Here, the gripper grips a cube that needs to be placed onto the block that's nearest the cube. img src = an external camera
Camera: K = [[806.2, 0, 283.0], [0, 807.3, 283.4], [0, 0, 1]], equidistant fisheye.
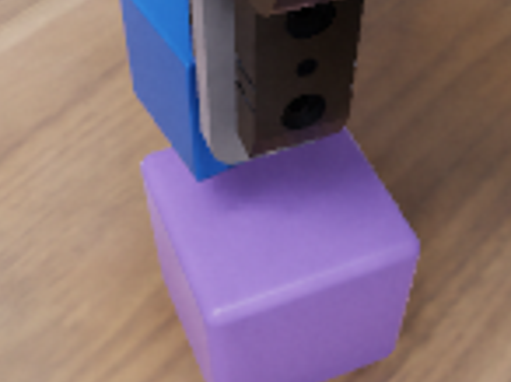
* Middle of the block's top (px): [275, 195]
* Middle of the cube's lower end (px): [228, 108]
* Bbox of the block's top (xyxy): [138, 97, 424, 319]
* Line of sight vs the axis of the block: 39.8°
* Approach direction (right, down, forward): [-0.01, 0.55, 0.83]
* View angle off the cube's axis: 45.6°
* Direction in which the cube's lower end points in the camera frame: [-0.02, 0.55, 0.84]
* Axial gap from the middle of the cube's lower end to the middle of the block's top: 17.2 mm
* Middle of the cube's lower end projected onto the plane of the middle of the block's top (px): [232, 174]
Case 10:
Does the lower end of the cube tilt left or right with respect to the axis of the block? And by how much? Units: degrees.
0.9° left
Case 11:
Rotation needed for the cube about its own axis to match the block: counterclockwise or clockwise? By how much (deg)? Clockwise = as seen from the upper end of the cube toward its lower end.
8.7° clockwise
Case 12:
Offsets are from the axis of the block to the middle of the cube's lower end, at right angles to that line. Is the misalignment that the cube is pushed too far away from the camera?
Yes
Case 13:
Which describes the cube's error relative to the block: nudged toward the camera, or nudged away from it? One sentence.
It's nudged away from the camera.
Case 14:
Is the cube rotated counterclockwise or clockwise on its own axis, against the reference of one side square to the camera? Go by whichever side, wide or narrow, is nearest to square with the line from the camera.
Counterclockwise
